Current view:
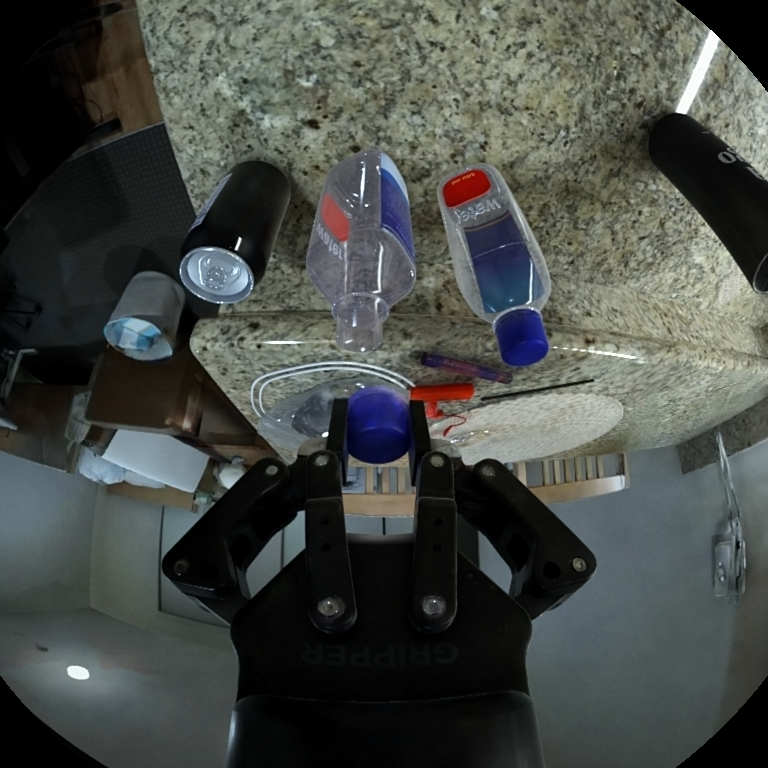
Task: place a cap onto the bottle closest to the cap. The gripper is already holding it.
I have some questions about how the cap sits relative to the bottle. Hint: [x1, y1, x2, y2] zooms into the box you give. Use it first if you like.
[290, 290, 500, 500]
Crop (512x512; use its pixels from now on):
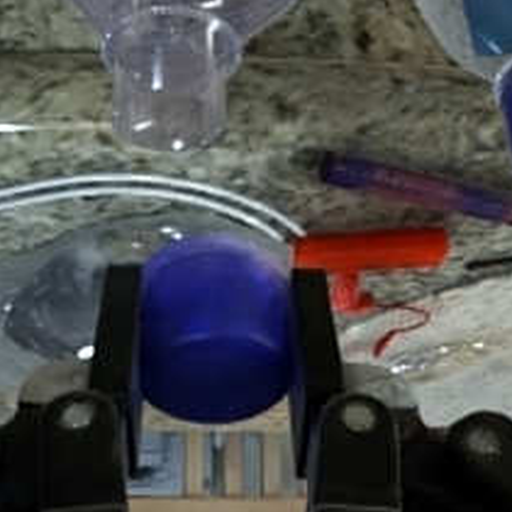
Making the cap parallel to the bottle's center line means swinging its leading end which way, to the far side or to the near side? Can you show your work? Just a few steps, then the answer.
If it were straight, the cap would be seen about 68° from end-on
It's seen about 47° from end-on
Its back end leans 68 - 47 = 21° to the near side, so its leading end points to the far side
Answer: near side
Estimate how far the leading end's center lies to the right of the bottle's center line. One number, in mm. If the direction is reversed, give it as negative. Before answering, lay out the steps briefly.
Leading end at (212,290), bottle at (168,121)
Gap along the axis ≈ 39.2 mm
Pushed straight on, it lands at (212,125)
Its miss has a component of 44.5 px right
Scale that way ≈ 4.55 px/mm
Offset = 44.5 / 4.55 = 9.8 mm
Answer: 9.8
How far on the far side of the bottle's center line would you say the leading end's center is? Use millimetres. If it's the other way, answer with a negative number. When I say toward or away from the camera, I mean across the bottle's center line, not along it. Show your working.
Leading end at (212,290), bottle at (168,121)
Gap along the axis ≈ 39.2 mm
Pushed straight on, it lands at (212,125)
Its miss has a component of 3.0 px to the far side
Scale that way ≈ 2.55 px/mm
Offset = 3.0 / 2.55 = 1.2 mm
Answer: 1.2
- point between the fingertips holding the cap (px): (211,302)
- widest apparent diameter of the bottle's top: 115 px
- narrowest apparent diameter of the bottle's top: 64 px
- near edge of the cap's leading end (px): (215,233)
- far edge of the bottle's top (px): (169,152)
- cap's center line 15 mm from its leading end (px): (213,348)
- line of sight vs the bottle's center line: 56 degrees
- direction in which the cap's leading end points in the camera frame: [-0.02, -0.67, 0.74]
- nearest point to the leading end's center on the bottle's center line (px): (163,287)
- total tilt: 21 degrees
